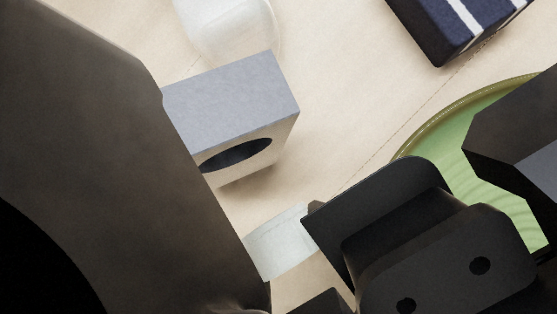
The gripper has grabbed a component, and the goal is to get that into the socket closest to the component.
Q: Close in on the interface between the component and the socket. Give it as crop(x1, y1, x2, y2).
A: crop(130, 100, 330, 300)
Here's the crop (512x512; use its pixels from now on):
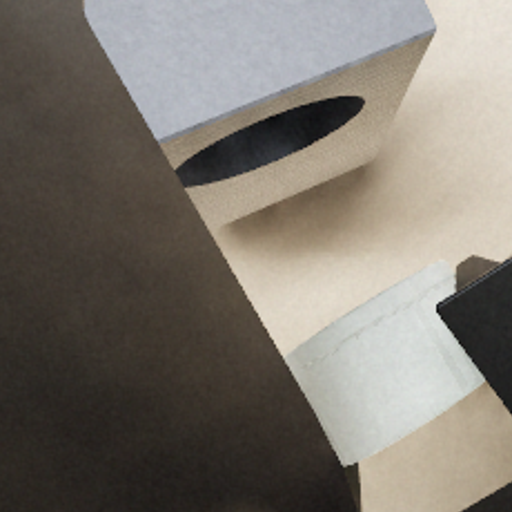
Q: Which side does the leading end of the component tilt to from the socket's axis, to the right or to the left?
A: left
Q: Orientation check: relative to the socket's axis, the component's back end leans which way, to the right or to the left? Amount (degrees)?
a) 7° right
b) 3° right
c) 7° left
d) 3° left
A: a
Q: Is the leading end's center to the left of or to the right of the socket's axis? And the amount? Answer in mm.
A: 3 mm right
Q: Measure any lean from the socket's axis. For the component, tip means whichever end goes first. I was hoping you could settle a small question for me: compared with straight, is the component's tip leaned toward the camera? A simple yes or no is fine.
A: No
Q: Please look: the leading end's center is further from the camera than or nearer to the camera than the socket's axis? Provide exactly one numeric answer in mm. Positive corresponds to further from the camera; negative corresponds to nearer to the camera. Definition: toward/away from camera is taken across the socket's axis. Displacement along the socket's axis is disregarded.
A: -1
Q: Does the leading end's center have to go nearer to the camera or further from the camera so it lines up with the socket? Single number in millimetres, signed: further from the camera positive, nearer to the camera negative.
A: 1
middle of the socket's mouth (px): (269, 143)
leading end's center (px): (363, 310)
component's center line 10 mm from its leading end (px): (394, 363)
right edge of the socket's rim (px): (365, 102)
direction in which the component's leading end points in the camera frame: [-0.52, -0.82, 0.23]
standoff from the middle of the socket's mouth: 33 mm
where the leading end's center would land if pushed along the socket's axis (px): (287, 135)
